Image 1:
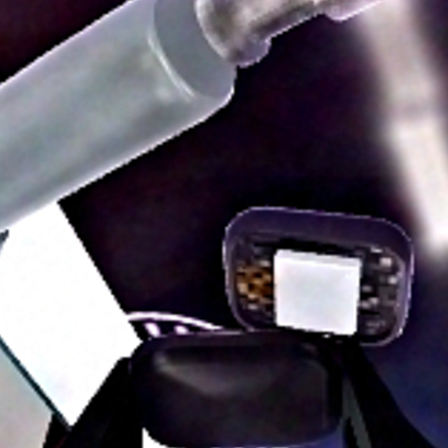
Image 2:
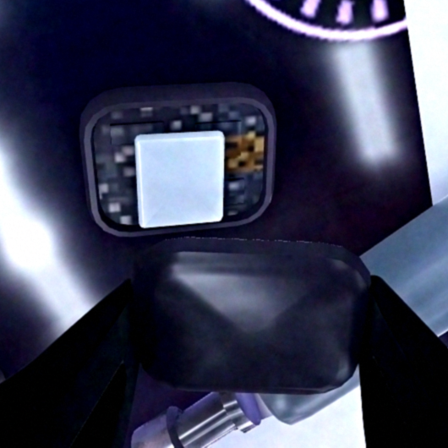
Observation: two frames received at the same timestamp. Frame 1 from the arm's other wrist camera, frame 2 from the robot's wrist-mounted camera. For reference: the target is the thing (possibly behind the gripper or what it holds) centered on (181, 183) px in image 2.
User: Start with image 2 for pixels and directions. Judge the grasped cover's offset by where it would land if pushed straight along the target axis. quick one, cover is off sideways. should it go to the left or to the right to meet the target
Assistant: to the left
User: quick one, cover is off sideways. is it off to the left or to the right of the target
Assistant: to the right
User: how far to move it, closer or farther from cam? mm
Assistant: closer, 9 mm
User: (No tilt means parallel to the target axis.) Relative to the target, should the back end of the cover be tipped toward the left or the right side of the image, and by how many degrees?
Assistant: Toward the right side, 13.2 degrees
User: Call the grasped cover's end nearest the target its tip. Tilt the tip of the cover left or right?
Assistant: Left
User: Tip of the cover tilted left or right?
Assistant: Right
